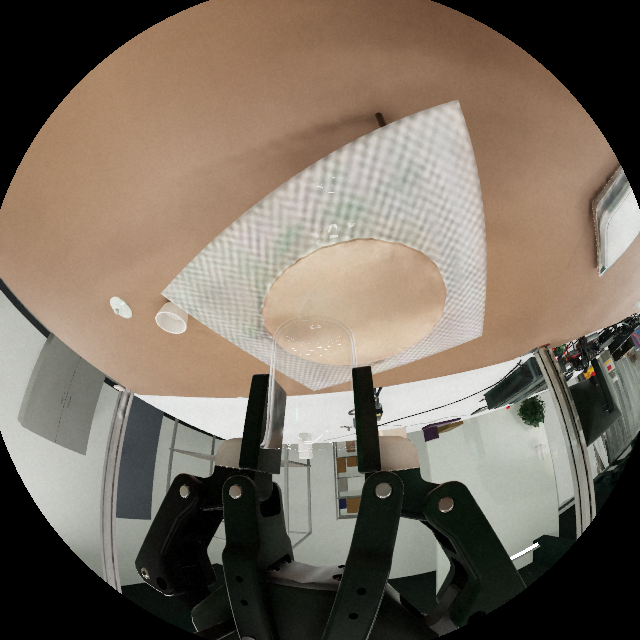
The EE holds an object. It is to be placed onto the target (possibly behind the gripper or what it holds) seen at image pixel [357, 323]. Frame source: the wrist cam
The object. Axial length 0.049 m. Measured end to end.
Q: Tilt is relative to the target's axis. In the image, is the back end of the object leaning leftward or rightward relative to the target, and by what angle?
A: Leftward, 2°
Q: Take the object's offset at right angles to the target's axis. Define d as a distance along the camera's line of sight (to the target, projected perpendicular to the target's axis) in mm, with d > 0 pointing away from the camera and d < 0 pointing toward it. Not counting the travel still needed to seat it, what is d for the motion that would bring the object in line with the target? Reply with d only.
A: 2.5
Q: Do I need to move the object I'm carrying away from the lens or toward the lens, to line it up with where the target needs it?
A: I need to move it away from the lens.
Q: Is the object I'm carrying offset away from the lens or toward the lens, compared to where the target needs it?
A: It's offset toward the lens.
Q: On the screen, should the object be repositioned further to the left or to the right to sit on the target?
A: It should be repositioned further to the right.
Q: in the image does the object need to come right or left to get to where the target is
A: right
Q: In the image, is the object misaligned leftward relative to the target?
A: Yes
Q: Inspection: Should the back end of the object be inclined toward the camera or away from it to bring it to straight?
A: The back end should be inclined 6° toward the camera.
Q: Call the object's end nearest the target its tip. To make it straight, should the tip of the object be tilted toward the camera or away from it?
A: The tip should be tilted 6° away from the camera.
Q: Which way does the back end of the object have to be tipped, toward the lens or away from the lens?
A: Toward the lens
